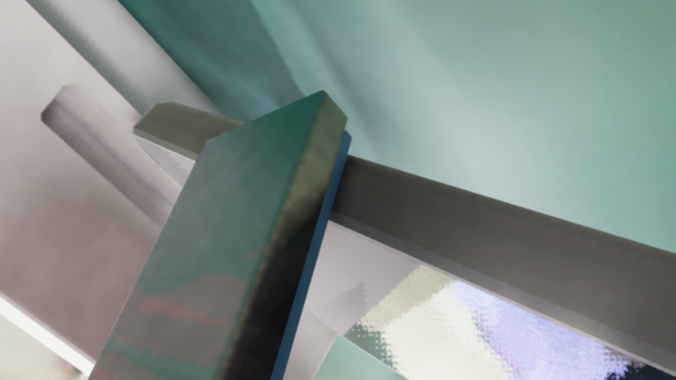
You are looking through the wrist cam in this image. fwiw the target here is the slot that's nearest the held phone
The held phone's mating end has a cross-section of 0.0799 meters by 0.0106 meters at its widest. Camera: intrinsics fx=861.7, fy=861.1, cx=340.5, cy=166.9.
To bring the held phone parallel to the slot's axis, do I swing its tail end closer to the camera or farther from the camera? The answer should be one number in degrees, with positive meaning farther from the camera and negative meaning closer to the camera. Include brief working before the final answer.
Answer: Leading end at (246,221)
50 mm back along its center line: (356,279)
If it were straight, that would be at (400,241)
The difference has a component of 32.6 px closer to the camera
At about 3.46 px/mm, that's 32.6 / 3.46 = 9.4 mm
Its tail end leans asin(9.4 / 50) = 11° that way, so its leading end points farther from the camera
=> +11
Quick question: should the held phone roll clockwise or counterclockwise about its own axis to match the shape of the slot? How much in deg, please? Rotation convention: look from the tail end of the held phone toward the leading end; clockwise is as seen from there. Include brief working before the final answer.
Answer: Across its leading end, its midline runs from (233,236) to (260,205)
Matched to the slot, that would run from (233,237) to (259,205)
So it's rolled about 1° clockwise
=> 1° counterclockwise
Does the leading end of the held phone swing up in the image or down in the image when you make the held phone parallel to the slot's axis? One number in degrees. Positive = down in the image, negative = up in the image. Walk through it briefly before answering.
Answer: Leading end at (246,221)
50 mm back along its center line: (356,279)
If it were straight, that would be at (400,241)
The difference has a component of 42.2 px down in the image
At about 5.1 px/mm, that's 42.2 / 5.1 = 8.3 mm
Its tail end leans asin(8.3 / 50) = 10° that way, so its leading end points up in the image
=> +10
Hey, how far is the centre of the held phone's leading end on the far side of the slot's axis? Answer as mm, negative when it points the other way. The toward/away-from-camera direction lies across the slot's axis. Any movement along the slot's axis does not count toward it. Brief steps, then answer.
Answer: Leading end at (246,221), slot at (173,207)
Gap along the axis ≈ 17.5 mm
Pushed straight in, it lands at (204,215)
Its miss has a component of 32.0 px farther from the camera
Scale that way ≈ 3.31 px/mm
Offset = 32.0 / 3.31 = 9.7 mm
=> +9.7
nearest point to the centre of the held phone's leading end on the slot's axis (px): (214,212)
